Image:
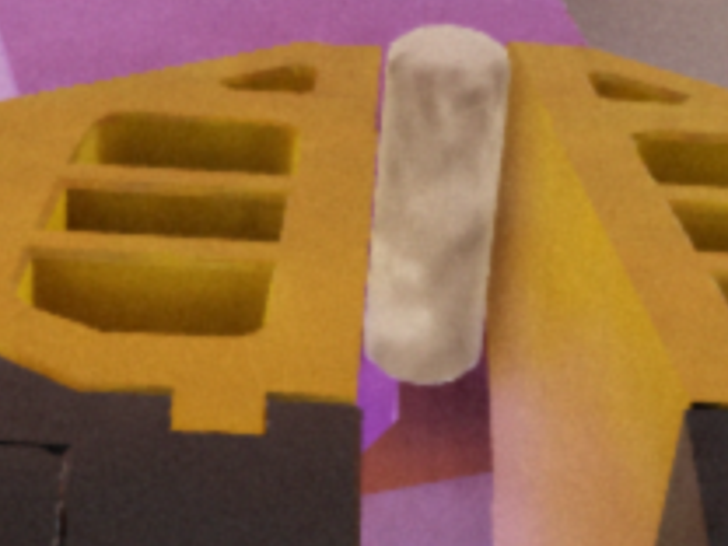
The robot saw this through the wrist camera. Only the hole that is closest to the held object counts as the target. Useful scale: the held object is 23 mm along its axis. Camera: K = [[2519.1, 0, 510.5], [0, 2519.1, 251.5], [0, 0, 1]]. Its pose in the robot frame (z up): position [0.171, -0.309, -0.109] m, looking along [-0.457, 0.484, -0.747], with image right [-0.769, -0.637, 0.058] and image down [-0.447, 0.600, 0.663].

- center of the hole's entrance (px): (307, 394)
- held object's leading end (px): (420, 360)
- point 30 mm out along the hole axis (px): (332, 34)
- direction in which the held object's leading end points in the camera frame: [-0.10, 0.87, 0.49]
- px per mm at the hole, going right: 15.0
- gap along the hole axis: 4.4 mm
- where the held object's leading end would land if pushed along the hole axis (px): (415, 408)
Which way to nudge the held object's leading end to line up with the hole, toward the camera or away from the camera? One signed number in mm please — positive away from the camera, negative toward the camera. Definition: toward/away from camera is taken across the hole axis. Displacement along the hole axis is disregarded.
0.5
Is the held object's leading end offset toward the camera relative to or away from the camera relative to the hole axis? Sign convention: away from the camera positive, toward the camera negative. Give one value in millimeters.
-0.5
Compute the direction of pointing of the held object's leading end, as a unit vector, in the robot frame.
[-0.53, 0.82, 0.21]
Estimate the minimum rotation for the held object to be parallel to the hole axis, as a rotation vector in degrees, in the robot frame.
[-10, -7, 1]
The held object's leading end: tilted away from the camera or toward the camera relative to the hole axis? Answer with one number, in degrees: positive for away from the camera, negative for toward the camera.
-11.9
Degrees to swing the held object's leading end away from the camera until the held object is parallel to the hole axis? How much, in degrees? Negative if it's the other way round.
11.9
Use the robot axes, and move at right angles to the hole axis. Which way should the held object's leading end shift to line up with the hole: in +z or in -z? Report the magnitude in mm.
-z, 1.0 mm
